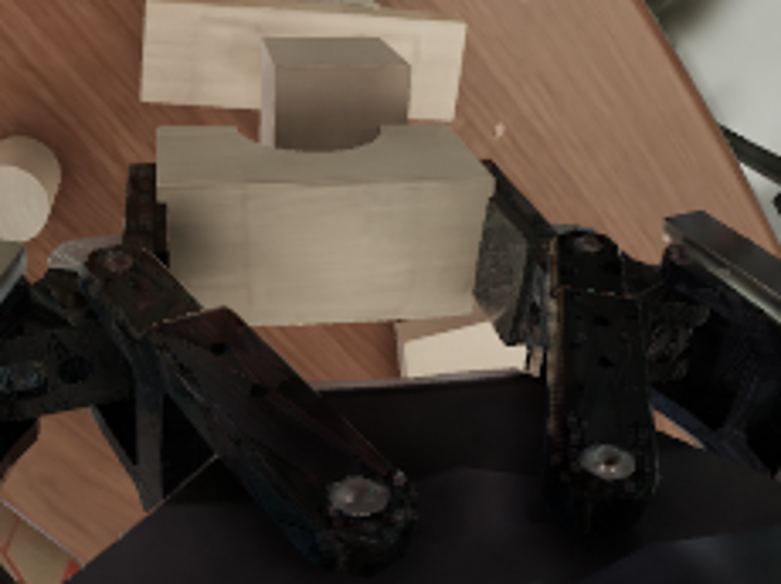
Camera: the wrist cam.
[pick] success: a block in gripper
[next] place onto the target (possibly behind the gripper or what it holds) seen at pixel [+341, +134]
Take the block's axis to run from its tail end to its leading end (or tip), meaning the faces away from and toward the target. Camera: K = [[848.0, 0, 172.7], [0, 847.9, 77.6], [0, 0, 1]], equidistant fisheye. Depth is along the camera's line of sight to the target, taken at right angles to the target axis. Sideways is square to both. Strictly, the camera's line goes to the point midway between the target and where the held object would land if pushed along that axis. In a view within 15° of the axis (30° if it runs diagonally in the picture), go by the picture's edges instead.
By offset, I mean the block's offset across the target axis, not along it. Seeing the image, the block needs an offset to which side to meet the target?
The right
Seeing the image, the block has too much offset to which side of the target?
The left
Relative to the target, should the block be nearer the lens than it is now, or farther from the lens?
Nearer
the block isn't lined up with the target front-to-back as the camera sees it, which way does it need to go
forward, toward the camera
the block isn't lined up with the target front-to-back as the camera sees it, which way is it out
back, away from the camera
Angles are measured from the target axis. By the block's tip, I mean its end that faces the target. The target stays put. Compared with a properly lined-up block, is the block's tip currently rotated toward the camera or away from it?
The tip is rotated 3° toward the camera.
